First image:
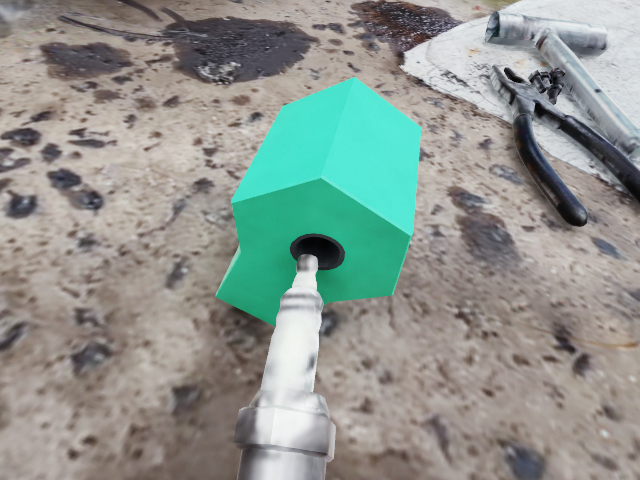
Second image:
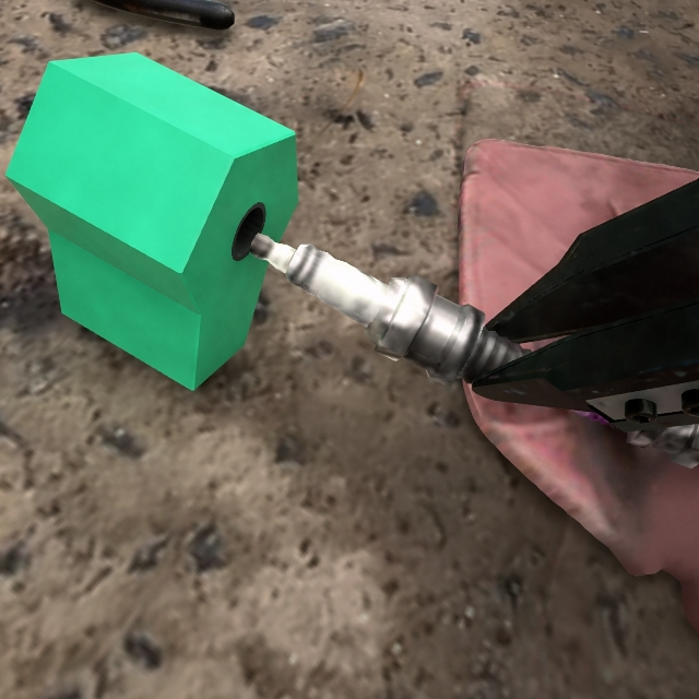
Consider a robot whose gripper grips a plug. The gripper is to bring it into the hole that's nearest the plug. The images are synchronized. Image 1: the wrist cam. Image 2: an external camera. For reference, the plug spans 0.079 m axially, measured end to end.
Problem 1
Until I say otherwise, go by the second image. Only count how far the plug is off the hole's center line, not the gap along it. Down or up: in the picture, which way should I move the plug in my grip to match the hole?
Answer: up

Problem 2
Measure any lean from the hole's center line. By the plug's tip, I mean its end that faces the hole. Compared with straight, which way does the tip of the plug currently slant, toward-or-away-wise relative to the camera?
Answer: Toward the camera

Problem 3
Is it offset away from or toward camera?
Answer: Toward
